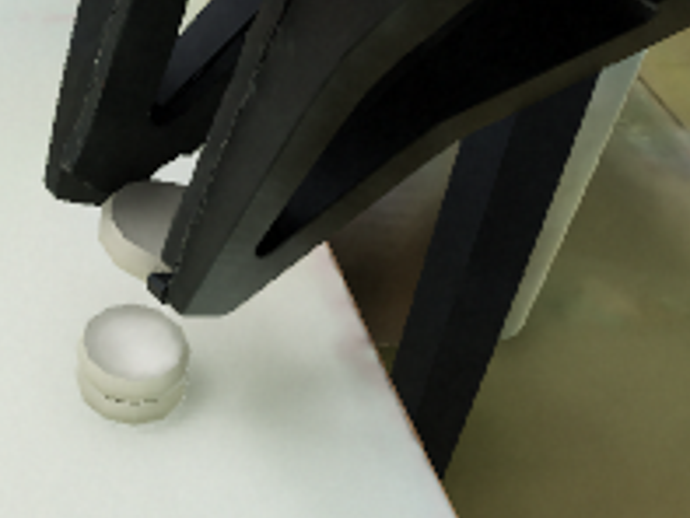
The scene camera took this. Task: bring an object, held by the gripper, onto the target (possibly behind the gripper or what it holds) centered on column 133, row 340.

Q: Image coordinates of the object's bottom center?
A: (160, 244)

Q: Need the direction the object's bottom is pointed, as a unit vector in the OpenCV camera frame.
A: [-0.37, 0.81, 0.46]

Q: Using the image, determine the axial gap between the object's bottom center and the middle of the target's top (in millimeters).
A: 21

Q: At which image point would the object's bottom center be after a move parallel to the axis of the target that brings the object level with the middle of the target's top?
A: (152, 357)

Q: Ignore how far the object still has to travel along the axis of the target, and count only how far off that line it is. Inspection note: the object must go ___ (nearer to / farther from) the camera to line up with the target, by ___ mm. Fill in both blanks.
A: Farther from, 3 mm

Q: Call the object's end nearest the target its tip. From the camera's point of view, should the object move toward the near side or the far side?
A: Toward the far side.

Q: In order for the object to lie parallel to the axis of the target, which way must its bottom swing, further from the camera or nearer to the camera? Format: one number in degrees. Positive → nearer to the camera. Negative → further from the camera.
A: -1.6

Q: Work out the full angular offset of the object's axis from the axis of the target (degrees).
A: 7.6
